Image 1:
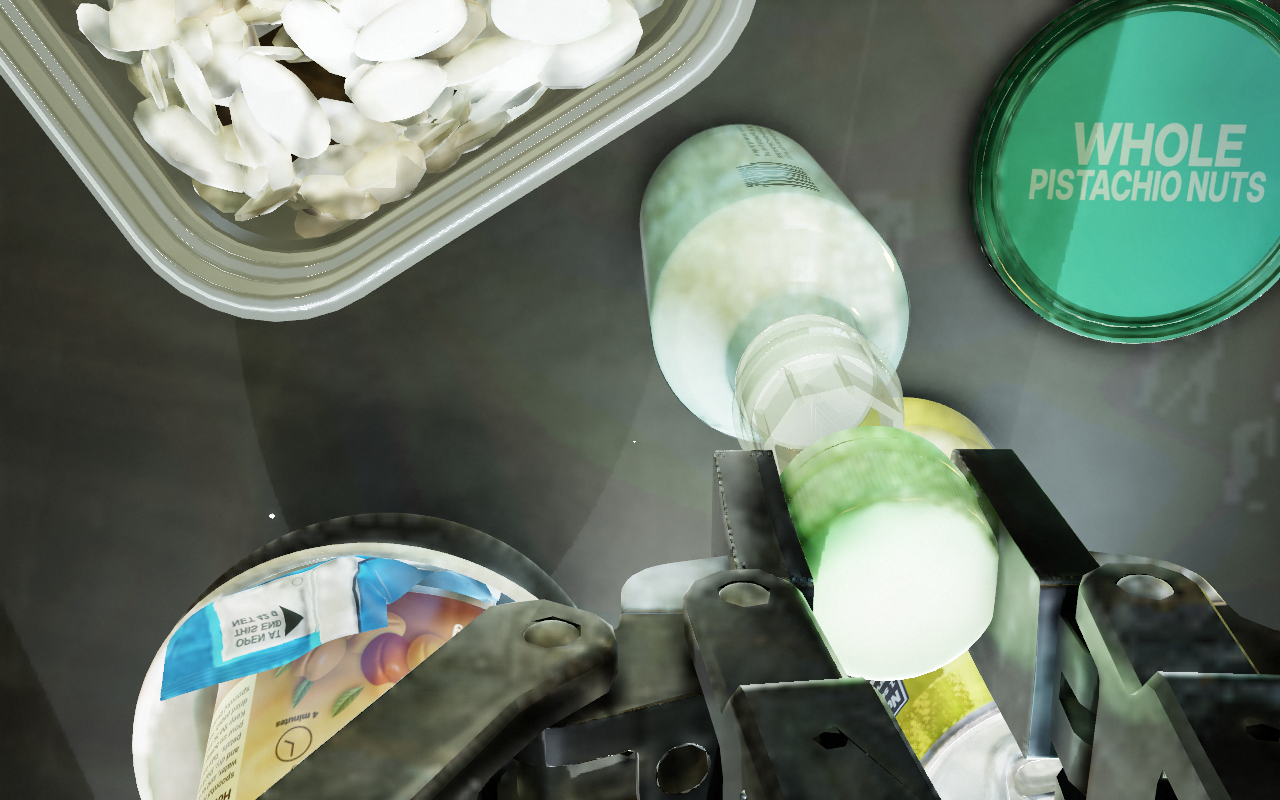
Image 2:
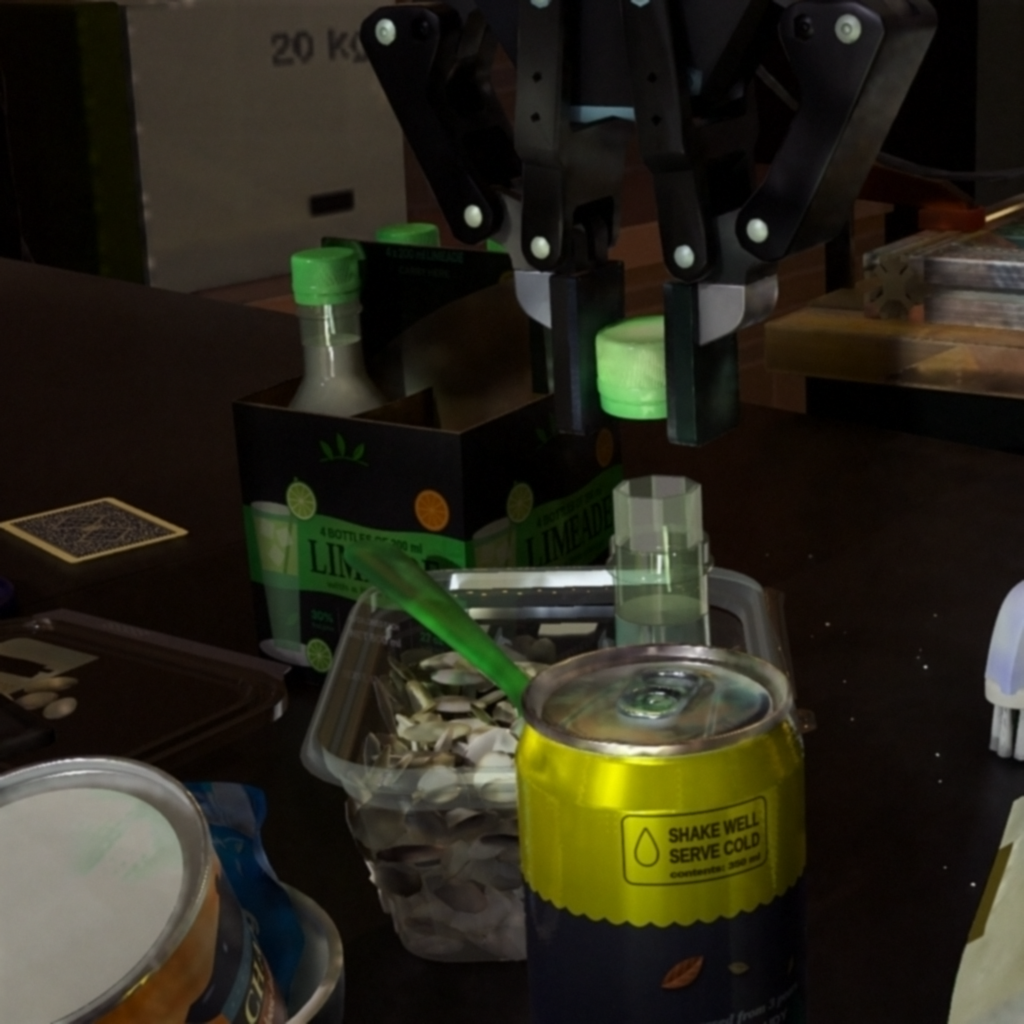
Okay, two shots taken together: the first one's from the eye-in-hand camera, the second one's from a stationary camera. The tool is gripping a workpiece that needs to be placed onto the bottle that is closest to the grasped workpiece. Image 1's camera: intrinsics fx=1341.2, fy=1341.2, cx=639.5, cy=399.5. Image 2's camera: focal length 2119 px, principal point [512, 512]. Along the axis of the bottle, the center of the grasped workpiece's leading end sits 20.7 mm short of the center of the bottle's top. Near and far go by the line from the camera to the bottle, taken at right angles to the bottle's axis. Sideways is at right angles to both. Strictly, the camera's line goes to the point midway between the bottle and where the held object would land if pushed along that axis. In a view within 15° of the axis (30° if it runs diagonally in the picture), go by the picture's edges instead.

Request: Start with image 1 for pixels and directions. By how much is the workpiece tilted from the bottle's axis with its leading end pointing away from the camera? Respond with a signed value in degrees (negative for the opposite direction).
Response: -4
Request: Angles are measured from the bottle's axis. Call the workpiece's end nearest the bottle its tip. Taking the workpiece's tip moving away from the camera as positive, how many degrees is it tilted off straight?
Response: -4°
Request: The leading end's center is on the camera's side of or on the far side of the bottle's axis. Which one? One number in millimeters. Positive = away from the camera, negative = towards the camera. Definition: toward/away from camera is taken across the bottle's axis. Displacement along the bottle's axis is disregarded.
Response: -0.1
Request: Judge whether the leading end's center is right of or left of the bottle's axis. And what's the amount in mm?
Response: right, 0.2 mm
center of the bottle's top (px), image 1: [837, 455]
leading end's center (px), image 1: [865, 516]
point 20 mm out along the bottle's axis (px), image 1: [863, 515]
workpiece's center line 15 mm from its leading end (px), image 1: [890, 580]
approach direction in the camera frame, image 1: [-0.02, -0.33, 0.94]
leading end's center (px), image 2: [654, 402]
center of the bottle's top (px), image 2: [656, 487]
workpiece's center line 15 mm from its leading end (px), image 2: [650, 340]
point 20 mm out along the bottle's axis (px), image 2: [653, 405]
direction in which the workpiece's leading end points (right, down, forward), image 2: [0.09, 0.93, 0.36]
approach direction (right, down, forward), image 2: [0.06, 0.95, 0.29]
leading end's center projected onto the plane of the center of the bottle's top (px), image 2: [657, 486]
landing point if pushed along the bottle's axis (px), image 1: [838, 454]
